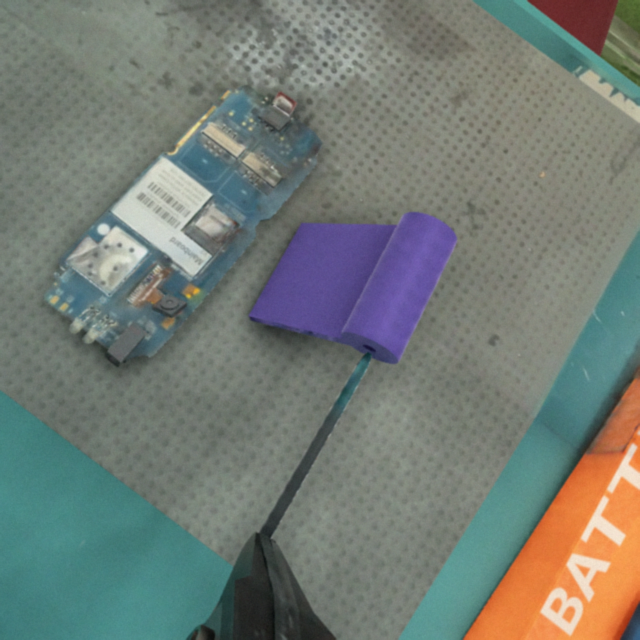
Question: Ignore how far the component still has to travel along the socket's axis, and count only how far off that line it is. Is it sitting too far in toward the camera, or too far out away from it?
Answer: Too far out away from it
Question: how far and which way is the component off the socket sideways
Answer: 0.7 mm right
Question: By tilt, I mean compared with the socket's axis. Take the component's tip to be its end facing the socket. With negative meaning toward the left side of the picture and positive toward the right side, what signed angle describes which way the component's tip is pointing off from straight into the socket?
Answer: +3°
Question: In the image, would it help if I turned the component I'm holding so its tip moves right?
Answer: No
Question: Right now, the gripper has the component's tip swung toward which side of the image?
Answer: Right
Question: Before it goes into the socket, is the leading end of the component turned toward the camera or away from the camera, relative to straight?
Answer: away
